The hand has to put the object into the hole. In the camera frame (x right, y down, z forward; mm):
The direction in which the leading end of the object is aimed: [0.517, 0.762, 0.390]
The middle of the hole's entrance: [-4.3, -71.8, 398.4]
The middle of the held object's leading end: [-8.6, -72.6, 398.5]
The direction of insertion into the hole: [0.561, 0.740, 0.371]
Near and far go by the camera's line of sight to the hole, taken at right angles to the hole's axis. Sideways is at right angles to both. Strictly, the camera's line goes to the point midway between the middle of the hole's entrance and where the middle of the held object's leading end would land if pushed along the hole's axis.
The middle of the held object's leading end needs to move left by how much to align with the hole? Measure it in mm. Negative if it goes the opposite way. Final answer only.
-3.0
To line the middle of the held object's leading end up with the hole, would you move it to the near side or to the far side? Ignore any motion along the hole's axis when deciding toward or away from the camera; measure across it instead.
near side
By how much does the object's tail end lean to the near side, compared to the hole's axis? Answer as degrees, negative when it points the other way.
+1
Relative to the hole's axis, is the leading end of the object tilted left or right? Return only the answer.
left
